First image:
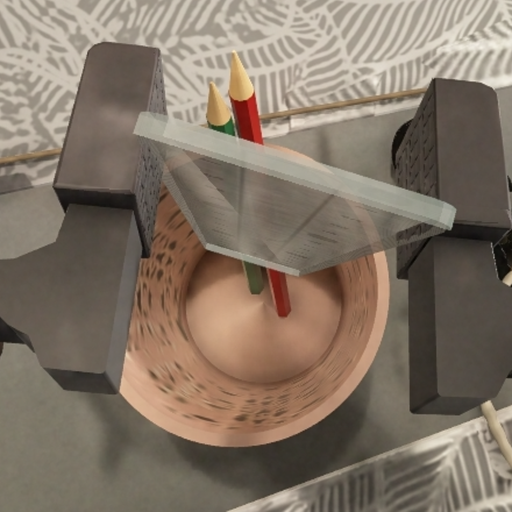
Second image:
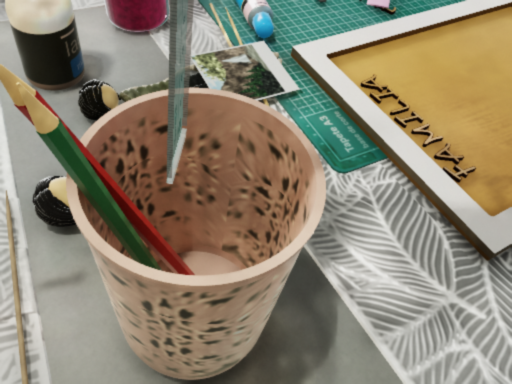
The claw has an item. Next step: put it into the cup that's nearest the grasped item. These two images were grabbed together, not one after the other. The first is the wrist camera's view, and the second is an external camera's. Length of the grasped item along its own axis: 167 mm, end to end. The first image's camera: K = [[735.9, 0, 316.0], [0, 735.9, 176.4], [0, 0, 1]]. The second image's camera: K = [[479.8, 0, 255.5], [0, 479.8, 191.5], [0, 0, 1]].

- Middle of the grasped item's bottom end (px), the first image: [252, 260]
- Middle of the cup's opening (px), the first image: [238, 287]
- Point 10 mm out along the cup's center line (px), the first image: [234, 285]
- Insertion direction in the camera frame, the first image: [0.00, 0.21, 0.98]
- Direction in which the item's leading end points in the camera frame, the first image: [-0.11, 0.16, 0.98]
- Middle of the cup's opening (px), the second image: [200, 170]
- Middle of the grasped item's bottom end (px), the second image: [177, 159]
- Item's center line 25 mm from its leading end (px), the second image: [179, 101]
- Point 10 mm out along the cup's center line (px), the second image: [201, 151]
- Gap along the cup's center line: 2.1 mm
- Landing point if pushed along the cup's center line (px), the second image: [177, 163]
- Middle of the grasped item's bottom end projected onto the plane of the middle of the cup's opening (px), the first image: [253, 260]
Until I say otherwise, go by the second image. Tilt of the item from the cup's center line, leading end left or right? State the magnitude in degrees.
2 degrees left
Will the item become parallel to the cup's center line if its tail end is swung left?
Yes
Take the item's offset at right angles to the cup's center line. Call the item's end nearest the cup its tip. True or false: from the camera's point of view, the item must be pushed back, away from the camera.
False
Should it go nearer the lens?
Yes
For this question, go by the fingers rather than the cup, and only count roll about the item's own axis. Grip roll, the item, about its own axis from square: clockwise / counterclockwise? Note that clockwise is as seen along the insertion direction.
Clockwise
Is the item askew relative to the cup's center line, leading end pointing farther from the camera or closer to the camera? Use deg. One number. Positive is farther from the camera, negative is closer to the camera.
-6
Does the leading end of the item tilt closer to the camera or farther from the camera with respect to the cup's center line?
Closer
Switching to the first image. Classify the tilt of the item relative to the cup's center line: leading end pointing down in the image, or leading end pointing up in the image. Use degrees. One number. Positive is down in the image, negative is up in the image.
-3
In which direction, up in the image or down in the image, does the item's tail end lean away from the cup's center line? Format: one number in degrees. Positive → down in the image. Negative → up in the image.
3
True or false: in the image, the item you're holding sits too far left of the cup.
False
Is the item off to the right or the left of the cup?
It's off to the right.
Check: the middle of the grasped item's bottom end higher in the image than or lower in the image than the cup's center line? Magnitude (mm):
8.2 mm higher
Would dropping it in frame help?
Yes
